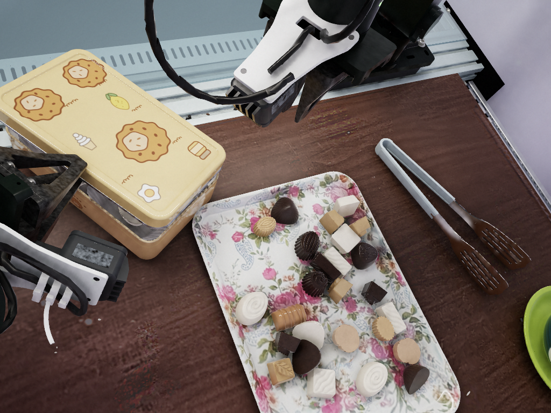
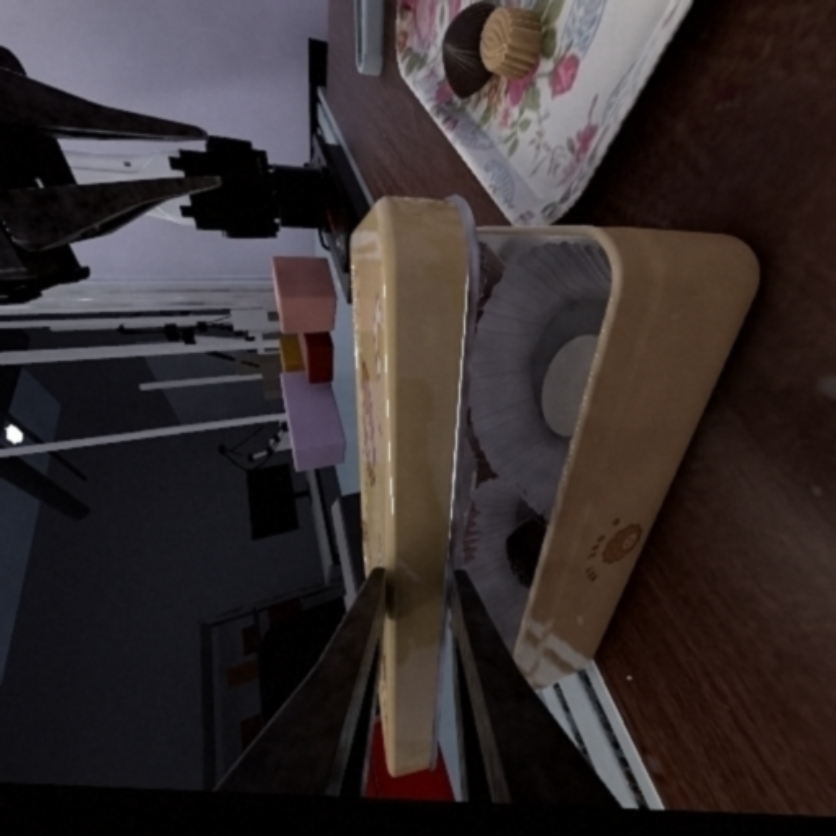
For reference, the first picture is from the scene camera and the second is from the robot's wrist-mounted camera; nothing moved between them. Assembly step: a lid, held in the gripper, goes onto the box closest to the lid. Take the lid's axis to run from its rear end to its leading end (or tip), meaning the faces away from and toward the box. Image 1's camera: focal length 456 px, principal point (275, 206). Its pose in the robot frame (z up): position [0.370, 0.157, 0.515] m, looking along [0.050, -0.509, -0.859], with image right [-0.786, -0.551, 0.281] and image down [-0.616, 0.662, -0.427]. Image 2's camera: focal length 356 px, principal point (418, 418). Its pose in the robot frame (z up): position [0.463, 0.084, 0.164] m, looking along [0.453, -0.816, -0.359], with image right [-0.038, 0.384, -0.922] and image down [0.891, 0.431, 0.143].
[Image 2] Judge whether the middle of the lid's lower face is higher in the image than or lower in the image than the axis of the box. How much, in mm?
1 mm lower
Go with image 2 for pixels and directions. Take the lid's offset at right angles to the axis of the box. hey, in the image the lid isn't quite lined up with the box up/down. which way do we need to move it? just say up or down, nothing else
up
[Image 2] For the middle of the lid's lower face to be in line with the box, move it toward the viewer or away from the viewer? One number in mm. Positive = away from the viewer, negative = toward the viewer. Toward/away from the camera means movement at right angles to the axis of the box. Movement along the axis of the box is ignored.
-1
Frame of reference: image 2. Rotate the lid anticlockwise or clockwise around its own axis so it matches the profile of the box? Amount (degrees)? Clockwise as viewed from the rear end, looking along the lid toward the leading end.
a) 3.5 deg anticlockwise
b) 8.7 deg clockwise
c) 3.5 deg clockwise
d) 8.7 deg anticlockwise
c
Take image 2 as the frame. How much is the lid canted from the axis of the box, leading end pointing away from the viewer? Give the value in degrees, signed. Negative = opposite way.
-7.8
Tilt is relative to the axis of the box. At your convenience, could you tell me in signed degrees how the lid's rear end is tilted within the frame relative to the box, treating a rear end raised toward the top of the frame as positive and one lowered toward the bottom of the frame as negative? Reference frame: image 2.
+6.5°
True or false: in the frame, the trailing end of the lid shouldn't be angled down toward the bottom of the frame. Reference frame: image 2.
False
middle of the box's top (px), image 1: (117, 150)
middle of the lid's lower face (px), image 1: (115, 138)
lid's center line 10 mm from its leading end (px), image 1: (116, 131)
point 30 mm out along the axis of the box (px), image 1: (116, 134)
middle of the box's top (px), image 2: (453, 470)
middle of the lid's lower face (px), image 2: (408, 483)
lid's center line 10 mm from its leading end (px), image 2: (384, 485)
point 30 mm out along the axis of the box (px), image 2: (388, 484)
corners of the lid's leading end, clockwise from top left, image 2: (386, 232), (490, 178), (434, 788), (388, 554)
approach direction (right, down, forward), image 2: [0.92, -0.14, 0.36]
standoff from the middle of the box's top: 22 mm
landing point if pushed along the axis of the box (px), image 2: (453, 472)
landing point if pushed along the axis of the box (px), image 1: (116, 149)
